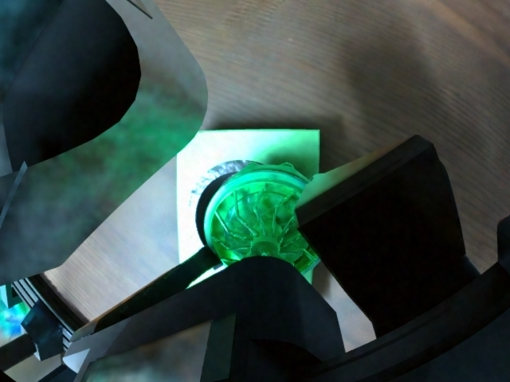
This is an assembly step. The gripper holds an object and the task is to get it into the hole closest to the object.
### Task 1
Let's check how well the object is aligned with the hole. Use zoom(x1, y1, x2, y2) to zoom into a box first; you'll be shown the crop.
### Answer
zoom(50, 20, 360, 330)
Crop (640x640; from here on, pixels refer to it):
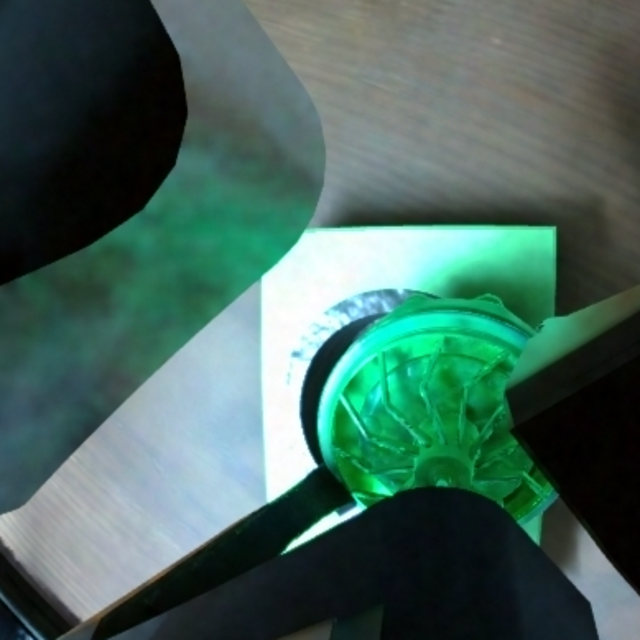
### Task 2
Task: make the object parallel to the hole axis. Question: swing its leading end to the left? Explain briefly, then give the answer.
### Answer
Leading end at [453, 394]
30 mm back along its center line: [444, 466]
If it were straight, that would be at [421, 425]
The difference has a component of 21.2 px to the right
At about 5.62 px/mm, that's 21.2 / 5.62 = 3.8 mm
Its back end leans asin(3.8 / 30) = 7° that way, so its leading end points to the left
So: No
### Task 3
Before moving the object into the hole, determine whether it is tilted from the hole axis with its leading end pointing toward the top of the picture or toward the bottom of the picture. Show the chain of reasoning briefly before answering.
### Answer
Leading end at [453, 394]
30 mm back along its center line: [444, 466]
If it were straight, that would be at [421, 425]
The difference has a component of 41.7 px toward the bottom of the picture
At about 5.49 px/mm, that's 41.7 / 5.49 = 7.6 mm
Its back end leans asin(7.6 / 30) = 15° that way, so its leading end points toward the top of the picture
So: Up
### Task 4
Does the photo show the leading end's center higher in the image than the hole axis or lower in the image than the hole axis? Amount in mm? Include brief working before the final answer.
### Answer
Leading end at [453, 394], hole at [394, 417]
Gap along the axis ≈ 7.3 mm
Pushed straight in, it lands at [459, 389]
Its miss has a component of 31.6 px toward the top of the picture
Scale that way ≈ 4.03 px/mm
Offset = 31.6 / 4.03 = 7.8 mm
So: 7.8 mm higher
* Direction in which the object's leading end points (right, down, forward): [0.11, -0.35, 0.93]
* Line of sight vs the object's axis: 25 degrees
